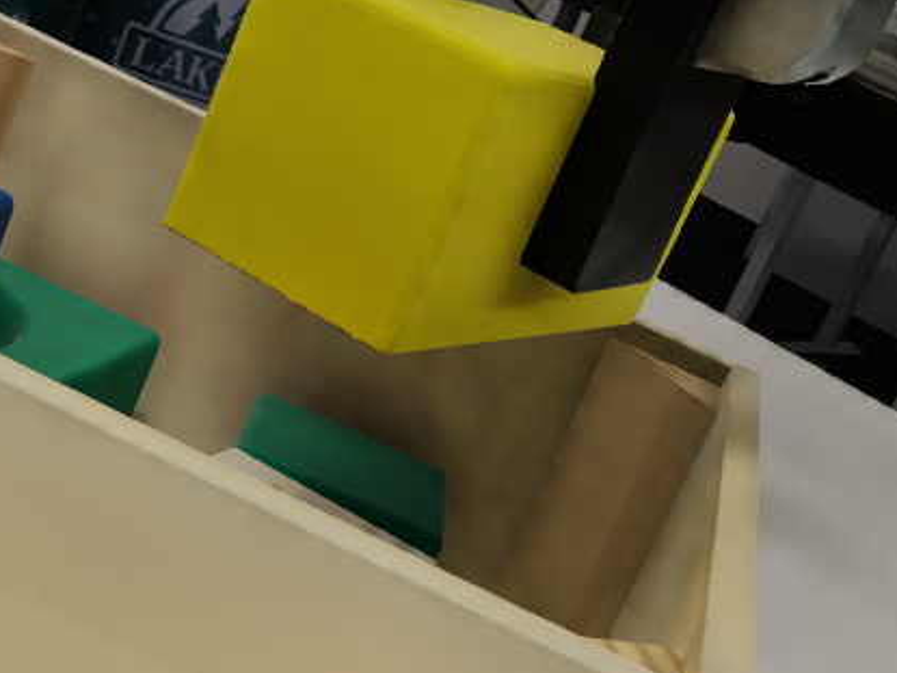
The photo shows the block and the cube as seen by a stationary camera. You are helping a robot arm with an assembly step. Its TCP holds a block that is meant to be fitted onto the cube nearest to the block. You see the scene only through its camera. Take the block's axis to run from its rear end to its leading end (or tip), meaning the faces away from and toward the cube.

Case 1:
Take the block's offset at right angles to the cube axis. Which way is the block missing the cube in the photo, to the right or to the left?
It's missing it to the right.

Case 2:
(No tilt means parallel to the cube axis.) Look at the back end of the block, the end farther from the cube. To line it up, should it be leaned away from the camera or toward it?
Away

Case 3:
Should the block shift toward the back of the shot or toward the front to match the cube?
Toward the front

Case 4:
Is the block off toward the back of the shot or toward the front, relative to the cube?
Toward the back
